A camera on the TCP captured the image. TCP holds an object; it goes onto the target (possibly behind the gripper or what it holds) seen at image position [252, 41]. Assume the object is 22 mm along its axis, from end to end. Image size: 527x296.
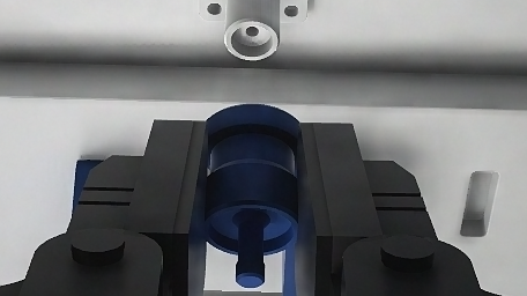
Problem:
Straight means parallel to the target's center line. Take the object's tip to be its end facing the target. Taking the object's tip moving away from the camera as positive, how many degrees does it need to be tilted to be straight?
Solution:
9°
